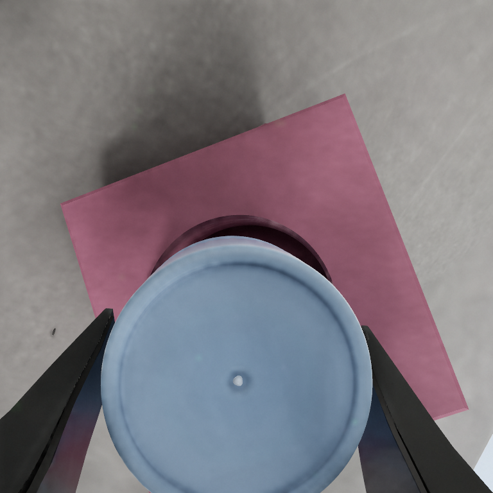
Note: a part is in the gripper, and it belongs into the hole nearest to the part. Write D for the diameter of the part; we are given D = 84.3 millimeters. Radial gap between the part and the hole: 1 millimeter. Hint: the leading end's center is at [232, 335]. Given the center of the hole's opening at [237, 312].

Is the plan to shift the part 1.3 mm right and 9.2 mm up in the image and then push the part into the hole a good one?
Not yet. Swing the part's tail end 9.3° left, pivoting on its leading end. Then make that move, and guide it straight in.
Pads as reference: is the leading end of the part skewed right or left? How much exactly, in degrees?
right, 0.2°
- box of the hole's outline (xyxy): [142, 215, 337, 413]
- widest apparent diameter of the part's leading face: 202 px
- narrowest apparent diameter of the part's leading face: 198 px
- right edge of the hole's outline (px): [338, 313]
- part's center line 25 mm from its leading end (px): [233, 341]
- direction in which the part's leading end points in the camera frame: [-0.04, 0.09, 1.00]
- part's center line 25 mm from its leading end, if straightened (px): [222, 341]
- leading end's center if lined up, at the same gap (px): [235, 313]
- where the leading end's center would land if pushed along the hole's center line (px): [235, 333]
